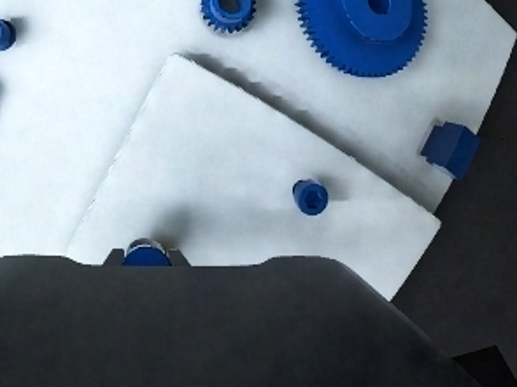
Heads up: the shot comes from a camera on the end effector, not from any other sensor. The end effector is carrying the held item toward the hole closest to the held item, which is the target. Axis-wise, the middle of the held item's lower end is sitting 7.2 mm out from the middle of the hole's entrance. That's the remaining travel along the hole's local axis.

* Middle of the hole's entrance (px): (145, 256)
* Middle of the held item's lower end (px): (144, 263)
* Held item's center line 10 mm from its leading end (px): (144, 265)
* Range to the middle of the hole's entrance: 18.2 cm
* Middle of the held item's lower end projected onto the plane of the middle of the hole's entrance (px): (145, 256)
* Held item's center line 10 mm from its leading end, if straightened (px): (141, 274)
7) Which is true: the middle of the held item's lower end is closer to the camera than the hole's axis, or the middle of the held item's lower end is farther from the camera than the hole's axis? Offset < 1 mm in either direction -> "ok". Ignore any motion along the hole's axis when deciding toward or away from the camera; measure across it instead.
ok
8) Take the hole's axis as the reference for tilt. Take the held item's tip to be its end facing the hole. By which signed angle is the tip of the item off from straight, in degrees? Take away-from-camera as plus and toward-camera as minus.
+23°
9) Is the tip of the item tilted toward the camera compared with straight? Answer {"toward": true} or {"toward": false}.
{"toward": false}
